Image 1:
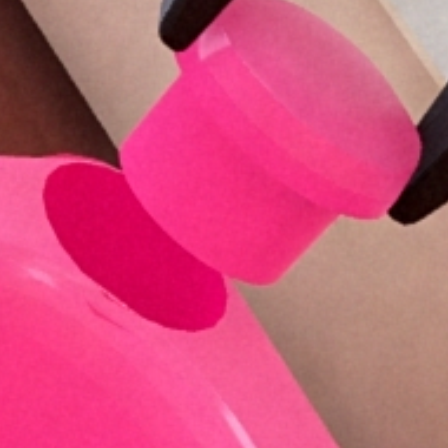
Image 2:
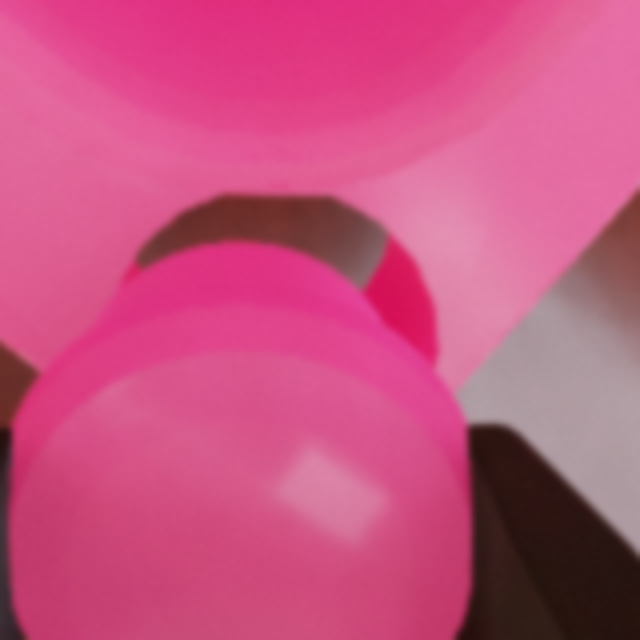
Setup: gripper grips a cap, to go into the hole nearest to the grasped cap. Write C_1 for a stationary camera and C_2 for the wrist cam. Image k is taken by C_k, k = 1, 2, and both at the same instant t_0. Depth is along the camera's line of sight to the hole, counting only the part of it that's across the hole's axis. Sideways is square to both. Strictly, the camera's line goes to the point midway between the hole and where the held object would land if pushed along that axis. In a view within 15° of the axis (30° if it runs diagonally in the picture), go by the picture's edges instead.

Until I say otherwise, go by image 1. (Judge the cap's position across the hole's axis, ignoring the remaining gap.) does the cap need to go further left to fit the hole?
yes
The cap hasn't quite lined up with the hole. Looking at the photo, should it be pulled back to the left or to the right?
It should be pulled back to the left.
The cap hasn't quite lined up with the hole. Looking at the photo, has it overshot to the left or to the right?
It has overshot to the right.
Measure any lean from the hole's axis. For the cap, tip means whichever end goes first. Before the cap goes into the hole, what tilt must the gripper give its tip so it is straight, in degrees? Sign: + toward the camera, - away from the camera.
-6°
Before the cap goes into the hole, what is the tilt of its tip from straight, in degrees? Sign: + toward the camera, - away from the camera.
+6°
